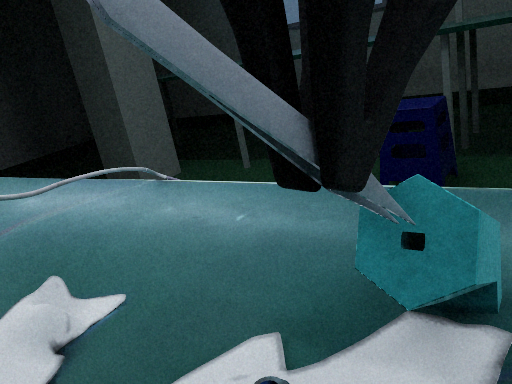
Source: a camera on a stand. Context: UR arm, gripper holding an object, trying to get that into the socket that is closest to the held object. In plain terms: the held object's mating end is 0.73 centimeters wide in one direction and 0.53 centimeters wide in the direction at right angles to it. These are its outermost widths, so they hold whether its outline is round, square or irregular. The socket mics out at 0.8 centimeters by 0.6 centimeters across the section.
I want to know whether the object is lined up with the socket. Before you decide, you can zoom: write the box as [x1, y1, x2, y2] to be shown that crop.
[360, 180, 460, 280]
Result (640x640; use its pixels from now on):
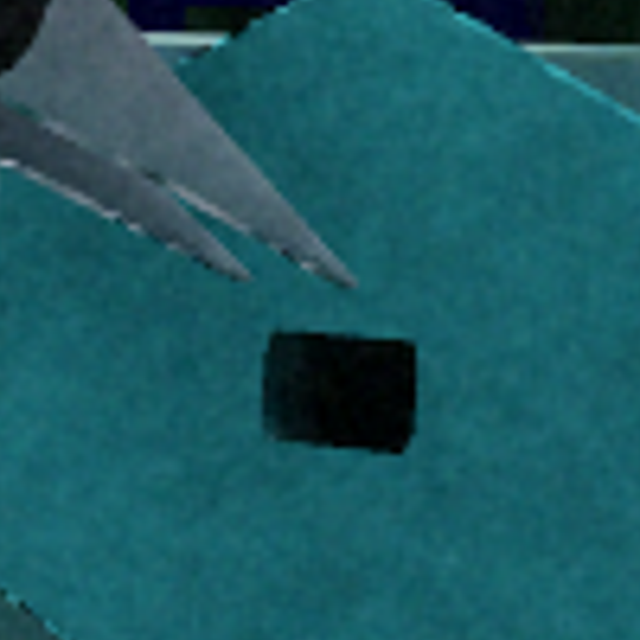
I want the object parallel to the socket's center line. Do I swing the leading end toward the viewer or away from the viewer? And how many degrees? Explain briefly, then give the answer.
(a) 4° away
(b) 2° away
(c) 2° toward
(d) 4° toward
Leading end at (294, 280)
30 mm back along its center line: (58, 98)
If it were straight, that would be at (74, 219)
The difference has a component of 45.4 px away from the viewer
At about 23.35 px/mm, that's 45.4 / 23.35 = 1.9 mm
Its tail end leans asin(1.9 / 30) = 4° that way, so its leading end points toward the viewer
Answer: a
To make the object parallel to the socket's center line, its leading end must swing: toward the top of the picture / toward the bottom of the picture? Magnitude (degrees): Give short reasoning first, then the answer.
Leading end at (294, 280)
30 mm back along its center line: (58, 98)
If it were straight, that would be at (74, 219)
The difference has a component of 116.4 px toward the top of the picture
At about 24.31 px/mm, that's 116.4 / 24.31 = 4.8 mm
Its tail end leans asin(4.8 / 30) = 9° that way, so its leading end points toward the bottom of the picture
Answer: 9° up
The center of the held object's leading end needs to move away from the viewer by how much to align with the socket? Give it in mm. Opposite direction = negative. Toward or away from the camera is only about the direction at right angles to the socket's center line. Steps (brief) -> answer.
Leading end at (294, 280), socket at (338, 391)
Gap along the axis ≈ 12.5 mm
Pushed straight in, it lands at (365, 299)
Its miss has a component of 7.5 px toward the viewer
Scale that way ≈ 19.37 px/mm
Offset = 7.5 / 19.37 = 0.4 mm
Answer: +0.4
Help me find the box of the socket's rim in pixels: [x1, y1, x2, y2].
[258, 328, 419, 455]
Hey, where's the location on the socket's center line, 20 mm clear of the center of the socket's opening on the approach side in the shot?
(216, 369)
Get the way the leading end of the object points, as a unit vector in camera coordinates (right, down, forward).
[0.58, 0.30, 0.75]
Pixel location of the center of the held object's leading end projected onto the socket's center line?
(265, 378)
